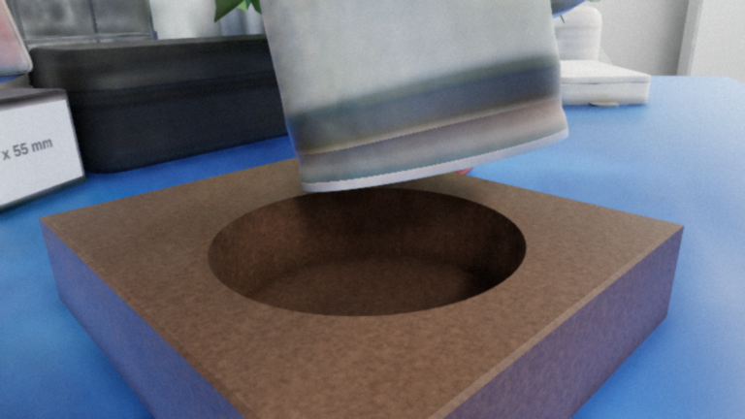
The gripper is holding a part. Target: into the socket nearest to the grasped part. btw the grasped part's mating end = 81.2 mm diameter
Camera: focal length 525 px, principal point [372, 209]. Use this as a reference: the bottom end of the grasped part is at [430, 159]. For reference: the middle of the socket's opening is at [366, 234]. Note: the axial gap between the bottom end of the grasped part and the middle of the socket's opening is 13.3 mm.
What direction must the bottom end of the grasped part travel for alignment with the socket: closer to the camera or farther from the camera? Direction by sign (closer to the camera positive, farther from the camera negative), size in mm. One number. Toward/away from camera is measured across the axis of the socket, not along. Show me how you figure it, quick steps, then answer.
Bottom at [430, 159], socket at [366, 234]
Gap along the axis ≈ 13.3 mm
Pushed straight in, it lands at [430, 200]
Its miss has a component of 33.3 px farther from the camera
Scale that way ≈ 1.22 px/mm
Offset = 33.3 / 1.22 = 27.3 mm
Answer: 27.3
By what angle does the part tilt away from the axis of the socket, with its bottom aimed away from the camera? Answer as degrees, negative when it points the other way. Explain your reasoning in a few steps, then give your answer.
If it were straight, the part would be seen about 75° from end-on
It's seen about 85° from end-on
Its rear end leans 85 - 75 = 10° farther from the camera, so its bottom points closer to the camera
Answer: -10
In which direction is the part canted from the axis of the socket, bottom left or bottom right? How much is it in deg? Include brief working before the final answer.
Bottom at [430, 159]
30 mm back along its center line: [411, 61]
If it were straight, that would be at [431, 58]
The difference has a component of 19.8 px left
At about 3.43 px/mm, that's 19.8 / 3.43 = 5.8 mm
Its rear end leans asin(5.8 / 30) = 11° that way, so its bottom points right
Answer: 11° right
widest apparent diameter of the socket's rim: 319 px
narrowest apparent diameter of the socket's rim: 128 px
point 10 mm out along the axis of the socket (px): [365, 199]
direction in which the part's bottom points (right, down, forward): [0.21, 0.96, 0.16]
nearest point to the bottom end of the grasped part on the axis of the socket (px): [365, 187]
